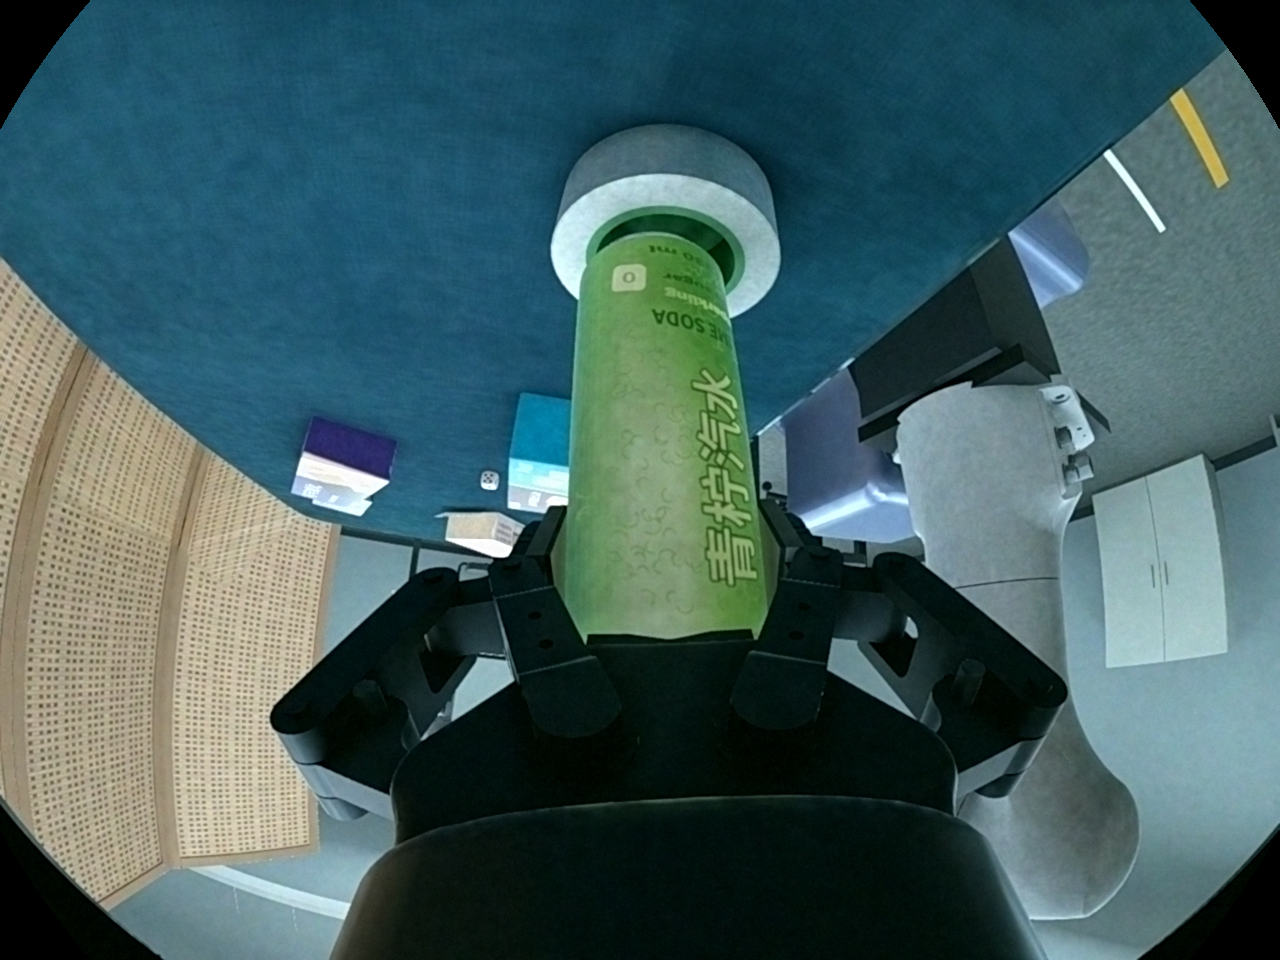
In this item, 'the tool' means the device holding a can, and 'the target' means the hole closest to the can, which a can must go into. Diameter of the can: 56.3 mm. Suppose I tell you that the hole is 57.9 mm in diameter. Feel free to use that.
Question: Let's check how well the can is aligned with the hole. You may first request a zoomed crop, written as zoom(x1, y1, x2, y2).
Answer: zoom(300, 0, 990, 690)
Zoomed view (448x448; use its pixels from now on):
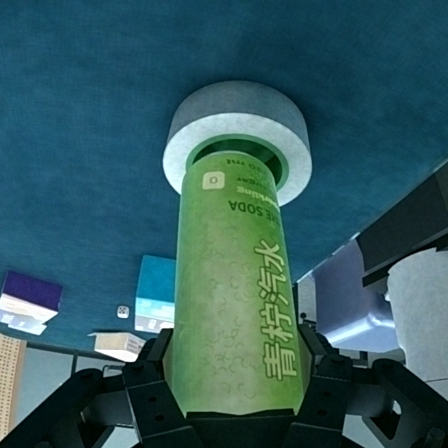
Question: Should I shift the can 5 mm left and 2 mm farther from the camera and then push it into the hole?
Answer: No. That move goes the wrong way. Swing the can's back end 4.9° left and 5.9° farther from the camera, pivoting on its leading end. Shift the can 5 mm right and 2 mm farther from the camera. Then guide it straight in.
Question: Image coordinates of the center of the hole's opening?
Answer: (237, 171)
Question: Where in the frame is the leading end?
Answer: (227, 180)
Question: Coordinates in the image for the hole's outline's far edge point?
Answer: (234, 199)
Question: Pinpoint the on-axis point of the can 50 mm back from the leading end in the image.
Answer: (231, 245)
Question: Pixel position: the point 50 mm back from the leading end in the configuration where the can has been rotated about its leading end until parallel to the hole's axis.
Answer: (222, 250)
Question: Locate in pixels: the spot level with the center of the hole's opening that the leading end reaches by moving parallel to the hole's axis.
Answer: (228, 169)
